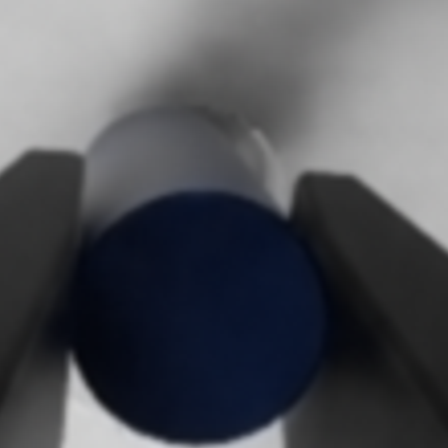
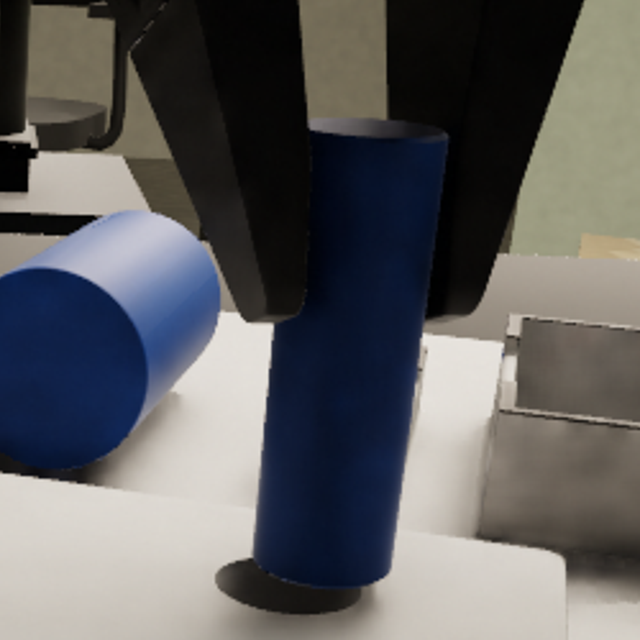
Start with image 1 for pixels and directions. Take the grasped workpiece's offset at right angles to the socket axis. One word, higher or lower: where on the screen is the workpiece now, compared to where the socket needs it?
higher
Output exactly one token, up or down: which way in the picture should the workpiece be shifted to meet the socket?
down
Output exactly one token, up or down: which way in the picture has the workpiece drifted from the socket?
up
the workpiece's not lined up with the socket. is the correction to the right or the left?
to the right
